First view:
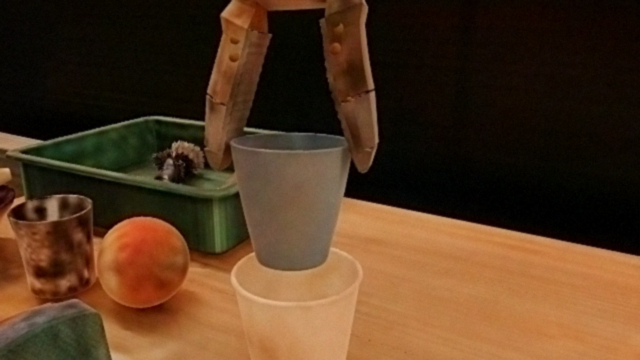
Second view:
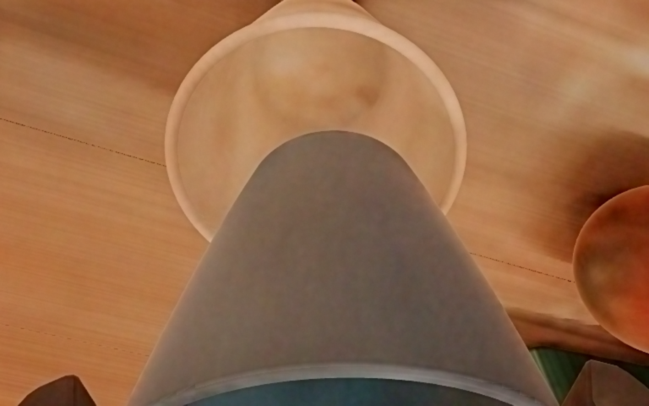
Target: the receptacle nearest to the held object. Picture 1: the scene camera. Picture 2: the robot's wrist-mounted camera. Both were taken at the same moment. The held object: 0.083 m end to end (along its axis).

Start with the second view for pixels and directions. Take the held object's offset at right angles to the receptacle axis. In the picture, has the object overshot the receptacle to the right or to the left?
It has overshot to the right.

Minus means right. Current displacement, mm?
-5.2 mm

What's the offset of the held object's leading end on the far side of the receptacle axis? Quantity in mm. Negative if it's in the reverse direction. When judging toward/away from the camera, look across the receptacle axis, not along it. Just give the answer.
6.1

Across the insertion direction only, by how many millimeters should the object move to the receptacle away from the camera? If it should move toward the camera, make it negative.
-6.1 mm

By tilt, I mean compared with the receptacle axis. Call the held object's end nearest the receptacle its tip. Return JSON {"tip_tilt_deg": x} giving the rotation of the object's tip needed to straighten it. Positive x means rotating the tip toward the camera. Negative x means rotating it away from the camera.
{"tip_tilt_deg": -6}

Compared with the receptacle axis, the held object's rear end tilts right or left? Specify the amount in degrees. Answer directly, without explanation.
right, 1°

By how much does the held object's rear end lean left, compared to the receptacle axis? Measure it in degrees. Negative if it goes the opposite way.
-1
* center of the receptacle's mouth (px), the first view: (297, 270)
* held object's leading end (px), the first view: (292, 259)
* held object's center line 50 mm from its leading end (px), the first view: (292, 189)
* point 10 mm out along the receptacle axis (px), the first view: (297, 257)
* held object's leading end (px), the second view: (332, 196)
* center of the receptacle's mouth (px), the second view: (315, 171)
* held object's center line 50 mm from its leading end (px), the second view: (336, 340)
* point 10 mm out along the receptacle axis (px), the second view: (314, 189)
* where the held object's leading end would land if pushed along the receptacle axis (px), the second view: (332, 188)
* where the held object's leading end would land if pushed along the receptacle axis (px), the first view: (292, 265)

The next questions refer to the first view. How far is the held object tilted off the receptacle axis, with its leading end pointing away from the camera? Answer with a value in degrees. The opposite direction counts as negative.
-6

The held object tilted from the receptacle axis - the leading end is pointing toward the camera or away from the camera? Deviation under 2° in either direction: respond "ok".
toward
